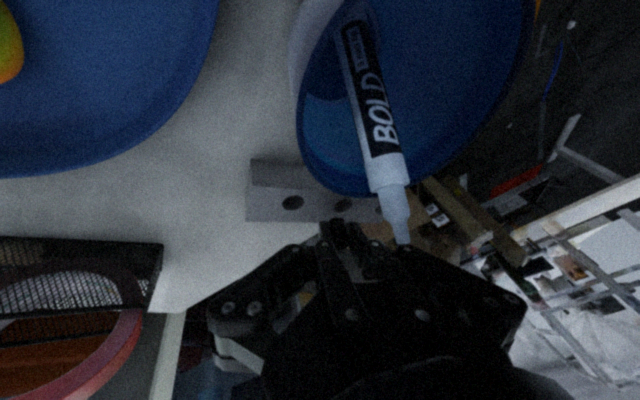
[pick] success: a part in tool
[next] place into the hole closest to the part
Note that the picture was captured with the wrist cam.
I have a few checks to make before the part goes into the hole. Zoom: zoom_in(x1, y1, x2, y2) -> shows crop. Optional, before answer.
zoom_in(280, 180, 380, 280)
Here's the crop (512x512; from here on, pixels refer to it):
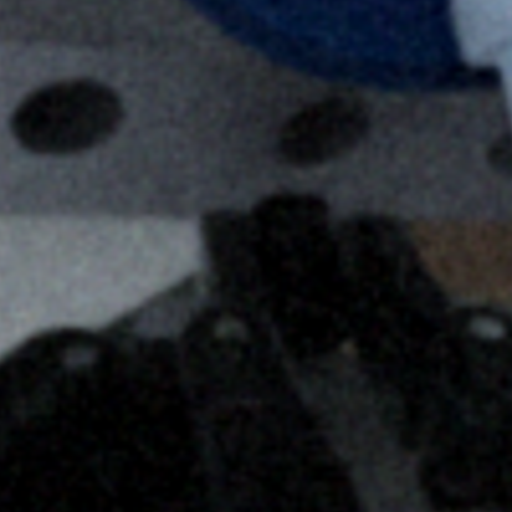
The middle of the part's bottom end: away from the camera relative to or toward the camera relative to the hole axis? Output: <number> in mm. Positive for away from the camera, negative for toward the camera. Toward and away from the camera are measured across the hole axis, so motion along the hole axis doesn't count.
2
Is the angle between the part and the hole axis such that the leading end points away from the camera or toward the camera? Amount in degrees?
toward, 1°
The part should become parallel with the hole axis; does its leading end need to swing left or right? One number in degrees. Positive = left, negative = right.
13
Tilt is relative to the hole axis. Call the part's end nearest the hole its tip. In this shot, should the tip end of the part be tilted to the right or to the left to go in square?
It should be tilted to the left.
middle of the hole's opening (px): (324, 133)
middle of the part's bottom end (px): (288, 212)
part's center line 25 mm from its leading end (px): (303, 349)
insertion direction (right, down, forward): [-0.25, -0.73, 0.64]
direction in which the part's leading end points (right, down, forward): [-0.04, -0.81, 0.59]
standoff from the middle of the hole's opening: 11 mm
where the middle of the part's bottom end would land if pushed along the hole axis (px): (269, 163)
